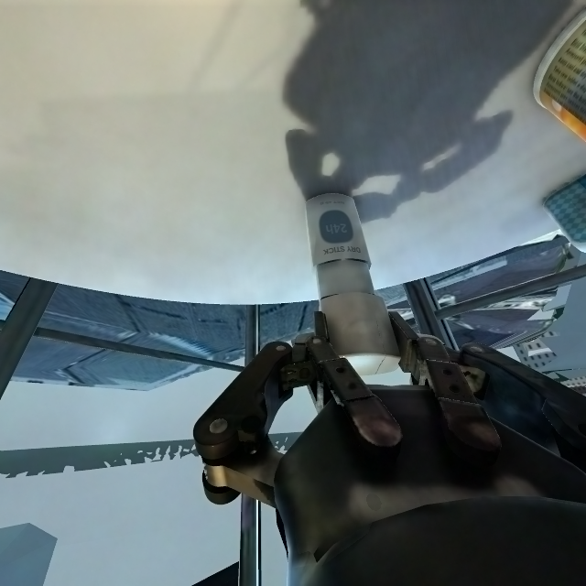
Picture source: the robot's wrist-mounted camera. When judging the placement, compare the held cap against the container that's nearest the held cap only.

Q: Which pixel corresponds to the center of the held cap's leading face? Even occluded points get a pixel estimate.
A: (350, 306)
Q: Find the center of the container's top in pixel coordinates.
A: (347, 301)
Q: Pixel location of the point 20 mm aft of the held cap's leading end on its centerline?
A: (354, 329)
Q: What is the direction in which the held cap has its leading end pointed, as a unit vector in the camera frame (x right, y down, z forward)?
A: [0.01, -0.75, 0.66]
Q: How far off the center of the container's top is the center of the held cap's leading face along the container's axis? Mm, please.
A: 4 mm
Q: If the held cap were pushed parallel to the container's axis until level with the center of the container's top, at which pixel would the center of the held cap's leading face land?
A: (349, 300)
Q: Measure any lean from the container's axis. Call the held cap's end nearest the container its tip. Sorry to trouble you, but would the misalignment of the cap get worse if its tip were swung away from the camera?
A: Yes
